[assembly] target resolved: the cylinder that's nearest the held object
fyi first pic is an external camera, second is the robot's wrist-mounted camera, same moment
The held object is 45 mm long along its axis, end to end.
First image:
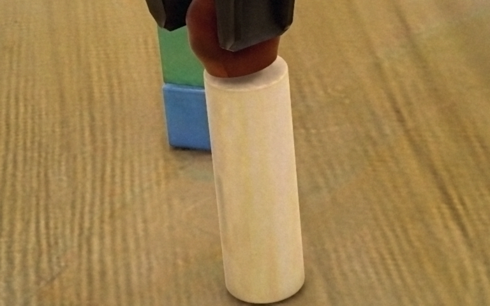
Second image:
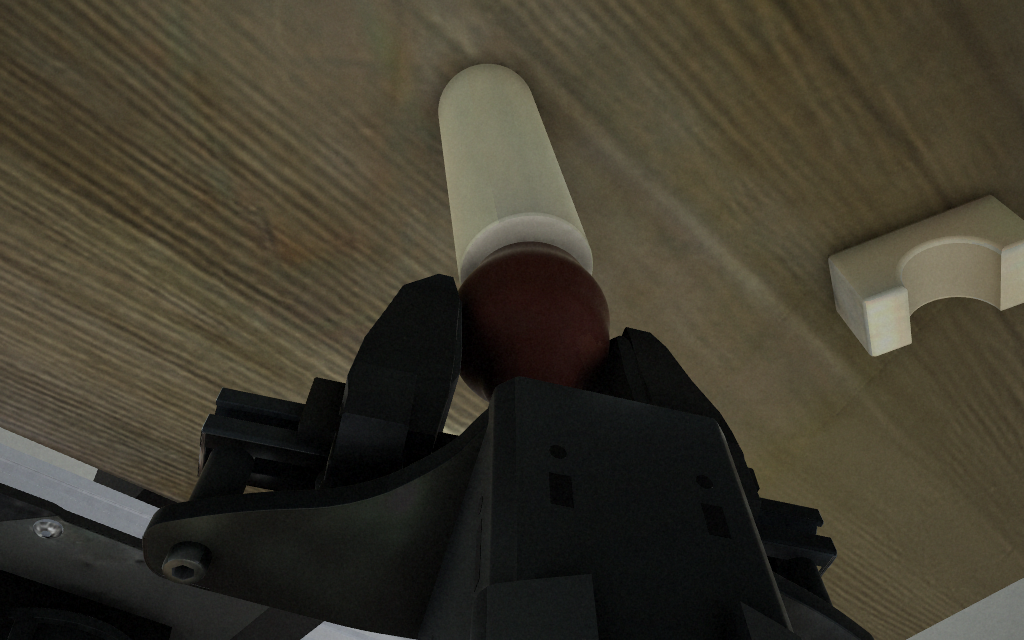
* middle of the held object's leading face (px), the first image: [241, 61]
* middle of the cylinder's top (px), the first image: [245, 68]
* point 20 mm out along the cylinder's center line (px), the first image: [240, 16]
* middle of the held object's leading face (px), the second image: [529, 290]
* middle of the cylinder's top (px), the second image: [527, 274]
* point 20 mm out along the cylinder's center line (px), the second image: [541, 332]
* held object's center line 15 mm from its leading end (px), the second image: [530, 336]
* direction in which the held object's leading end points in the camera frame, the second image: [0.01, -0.63, 0.78]
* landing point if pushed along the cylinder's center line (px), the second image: [527, 281]
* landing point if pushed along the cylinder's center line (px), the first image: [242, 70]
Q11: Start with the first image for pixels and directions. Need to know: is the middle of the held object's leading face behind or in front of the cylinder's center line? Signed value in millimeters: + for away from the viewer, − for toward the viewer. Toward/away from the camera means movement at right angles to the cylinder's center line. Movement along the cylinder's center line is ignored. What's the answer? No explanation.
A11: -1.4
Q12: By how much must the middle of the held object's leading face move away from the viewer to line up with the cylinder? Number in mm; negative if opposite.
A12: 1.4
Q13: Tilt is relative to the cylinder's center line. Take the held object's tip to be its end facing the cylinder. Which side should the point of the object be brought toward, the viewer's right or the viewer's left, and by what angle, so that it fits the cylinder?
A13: The viewer's left, 7°
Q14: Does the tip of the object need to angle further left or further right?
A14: Further left
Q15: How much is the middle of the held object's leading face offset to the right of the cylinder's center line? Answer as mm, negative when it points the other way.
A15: -1.1
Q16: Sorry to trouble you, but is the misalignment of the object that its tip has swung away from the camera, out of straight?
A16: No
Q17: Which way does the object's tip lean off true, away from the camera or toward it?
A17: Toward
